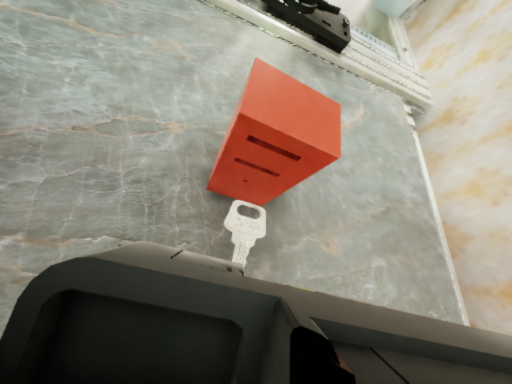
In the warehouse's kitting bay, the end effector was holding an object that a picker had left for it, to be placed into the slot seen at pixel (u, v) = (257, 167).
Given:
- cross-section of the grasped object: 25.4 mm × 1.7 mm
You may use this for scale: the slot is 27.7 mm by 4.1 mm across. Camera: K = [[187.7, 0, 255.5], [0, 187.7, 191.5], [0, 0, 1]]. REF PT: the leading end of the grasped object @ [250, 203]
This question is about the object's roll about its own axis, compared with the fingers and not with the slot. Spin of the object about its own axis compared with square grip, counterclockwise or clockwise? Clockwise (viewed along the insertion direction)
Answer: Clockwise
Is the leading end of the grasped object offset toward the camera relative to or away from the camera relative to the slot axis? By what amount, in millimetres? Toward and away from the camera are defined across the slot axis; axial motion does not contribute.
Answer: 13.4 mm away
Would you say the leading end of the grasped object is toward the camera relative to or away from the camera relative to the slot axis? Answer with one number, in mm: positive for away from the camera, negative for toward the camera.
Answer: 13.4
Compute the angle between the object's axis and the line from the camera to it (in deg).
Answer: 70
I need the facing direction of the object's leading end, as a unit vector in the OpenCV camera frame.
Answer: [0.18, -0.90, 0.40]
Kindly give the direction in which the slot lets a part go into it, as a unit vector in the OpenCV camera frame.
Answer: [0.18, -0.90, 0.40]
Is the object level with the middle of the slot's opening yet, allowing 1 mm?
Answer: No
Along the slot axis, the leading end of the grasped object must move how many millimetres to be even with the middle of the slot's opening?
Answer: 17.2 mm
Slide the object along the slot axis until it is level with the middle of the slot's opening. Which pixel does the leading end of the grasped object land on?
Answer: [255, 178]
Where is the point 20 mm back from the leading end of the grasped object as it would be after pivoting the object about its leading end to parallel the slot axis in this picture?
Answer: [243, 236]
